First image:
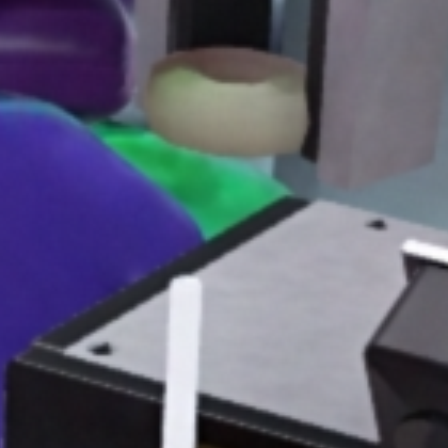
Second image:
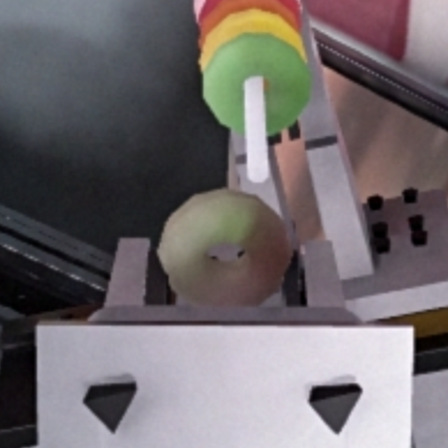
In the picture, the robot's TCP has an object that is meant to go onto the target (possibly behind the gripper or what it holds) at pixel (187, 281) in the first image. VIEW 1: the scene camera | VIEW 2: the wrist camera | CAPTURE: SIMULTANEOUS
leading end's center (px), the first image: [231, 137]
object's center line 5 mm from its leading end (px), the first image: [234, 91]
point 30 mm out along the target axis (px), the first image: [202, 7]
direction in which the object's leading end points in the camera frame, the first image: [-0.11, 0.92, 0.38]
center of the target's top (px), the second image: [257, 174]
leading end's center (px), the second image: [225, 237]
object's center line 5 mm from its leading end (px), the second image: [225, 256]
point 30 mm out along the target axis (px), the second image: [259, 285]
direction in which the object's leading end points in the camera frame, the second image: [0.00, -0.56, 0.83]
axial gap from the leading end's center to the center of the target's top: 0.0173 m
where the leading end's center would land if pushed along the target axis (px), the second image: [226, 176]
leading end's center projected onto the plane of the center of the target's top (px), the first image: [221, 294]
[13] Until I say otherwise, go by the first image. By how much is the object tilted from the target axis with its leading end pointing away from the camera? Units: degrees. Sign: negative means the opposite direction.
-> 0
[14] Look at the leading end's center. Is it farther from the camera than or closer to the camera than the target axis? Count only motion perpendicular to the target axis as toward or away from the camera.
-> closer
